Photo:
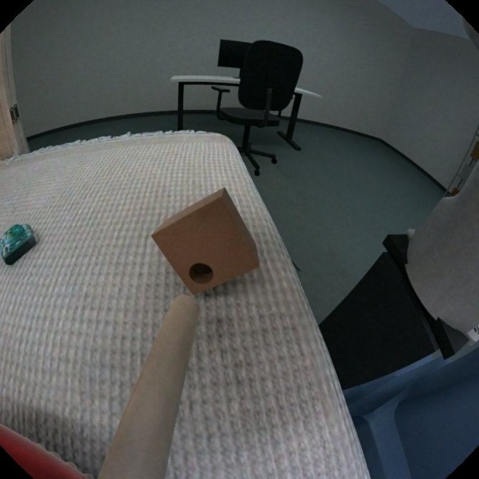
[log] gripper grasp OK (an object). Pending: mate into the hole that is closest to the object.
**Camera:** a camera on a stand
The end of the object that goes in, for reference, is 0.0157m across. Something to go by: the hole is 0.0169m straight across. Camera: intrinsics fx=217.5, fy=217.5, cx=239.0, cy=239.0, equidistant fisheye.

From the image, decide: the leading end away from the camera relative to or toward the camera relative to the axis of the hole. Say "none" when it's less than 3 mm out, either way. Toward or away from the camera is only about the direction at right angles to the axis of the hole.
none
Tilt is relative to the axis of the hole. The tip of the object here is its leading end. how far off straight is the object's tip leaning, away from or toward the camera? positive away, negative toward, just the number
+9°
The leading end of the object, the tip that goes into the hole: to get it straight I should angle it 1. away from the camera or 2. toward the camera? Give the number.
2
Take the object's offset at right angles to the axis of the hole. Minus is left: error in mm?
-3 mm
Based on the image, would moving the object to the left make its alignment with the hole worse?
Yes
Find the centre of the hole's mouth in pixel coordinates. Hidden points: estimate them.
[201, 273]
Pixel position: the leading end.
[186, 305]
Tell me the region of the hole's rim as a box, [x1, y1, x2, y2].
[189, 263, 213, 284]
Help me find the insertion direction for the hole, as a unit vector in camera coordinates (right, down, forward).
[0.00, -0.39, 0.92]
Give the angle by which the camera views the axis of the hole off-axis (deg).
34°
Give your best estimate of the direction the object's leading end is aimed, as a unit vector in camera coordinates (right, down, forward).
[-0.03, -0.25, 0.97]
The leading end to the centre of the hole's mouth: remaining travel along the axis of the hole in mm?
35 mm
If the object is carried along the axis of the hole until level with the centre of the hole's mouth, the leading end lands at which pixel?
[197, 272]
